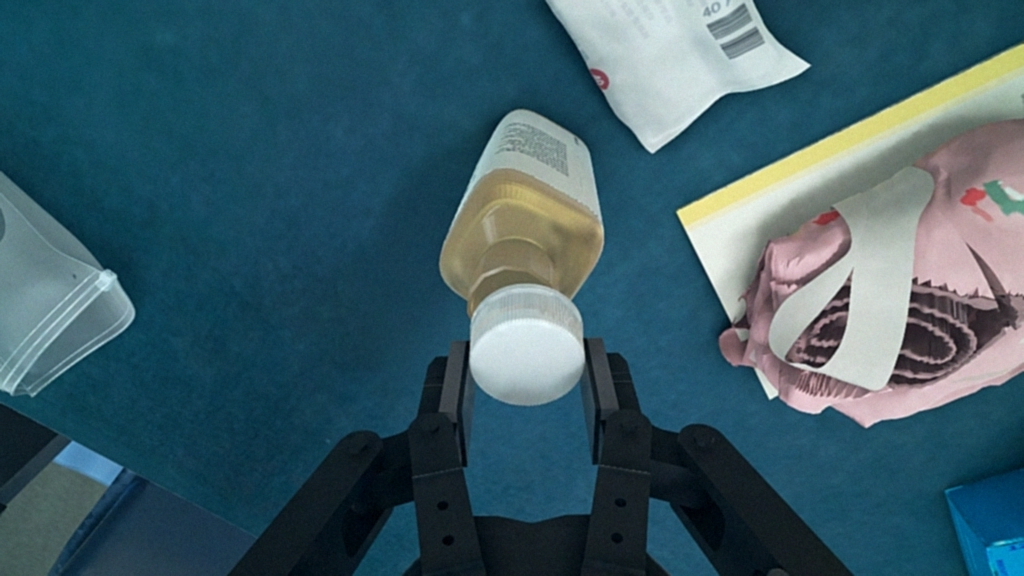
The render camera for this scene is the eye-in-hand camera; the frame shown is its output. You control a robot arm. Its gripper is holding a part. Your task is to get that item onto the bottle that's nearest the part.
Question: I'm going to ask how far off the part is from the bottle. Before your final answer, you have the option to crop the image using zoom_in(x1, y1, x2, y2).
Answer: zoom_in(390, 170, 640, 420)
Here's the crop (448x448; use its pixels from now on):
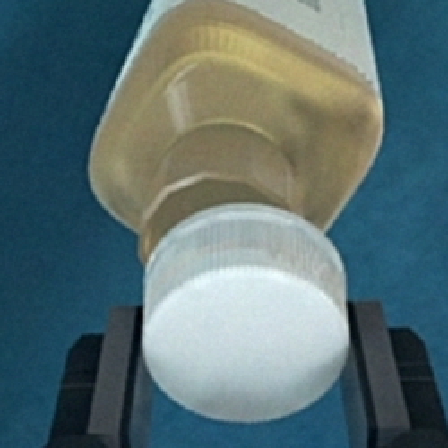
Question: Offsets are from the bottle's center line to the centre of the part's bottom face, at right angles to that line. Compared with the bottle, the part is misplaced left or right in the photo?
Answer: Right
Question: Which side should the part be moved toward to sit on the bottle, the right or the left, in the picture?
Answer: left
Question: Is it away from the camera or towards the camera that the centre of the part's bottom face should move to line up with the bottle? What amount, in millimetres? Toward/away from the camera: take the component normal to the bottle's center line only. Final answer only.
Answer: towards, 3.7 mm
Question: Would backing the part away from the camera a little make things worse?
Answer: Yes
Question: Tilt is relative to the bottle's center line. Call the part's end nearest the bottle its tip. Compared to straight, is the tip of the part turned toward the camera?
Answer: Yes
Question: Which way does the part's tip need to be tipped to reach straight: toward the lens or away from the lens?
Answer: Away from the lens, by 5°.
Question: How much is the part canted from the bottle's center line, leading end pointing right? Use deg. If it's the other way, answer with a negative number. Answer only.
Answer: -4
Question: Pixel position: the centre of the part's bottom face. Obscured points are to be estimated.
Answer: (244, 286)
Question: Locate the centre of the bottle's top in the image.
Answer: (219, 246)
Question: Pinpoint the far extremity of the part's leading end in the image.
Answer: (234, 361)
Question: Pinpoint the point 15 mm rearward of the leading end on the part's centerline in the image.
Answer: (245, 338)
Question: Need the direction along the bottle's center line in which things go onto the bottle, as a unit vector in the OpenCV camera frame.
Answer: [0.07, -0.48, 0.88]
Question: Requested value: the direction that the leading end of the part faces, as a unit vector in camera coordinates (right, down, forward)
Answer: [0.01, -0.56, 0.83]
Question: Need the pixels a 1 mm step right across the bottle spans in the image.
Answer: 5.2
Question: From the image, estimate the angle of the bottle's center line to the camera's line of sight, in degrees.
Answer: 31°
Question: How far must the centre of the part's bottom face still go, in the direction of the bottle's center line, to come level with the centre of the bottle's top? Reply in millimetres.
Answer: 7.6 mm
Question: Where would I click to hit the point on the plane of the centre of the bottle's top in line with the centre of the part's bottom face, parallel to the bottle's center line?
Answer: (246, 265)
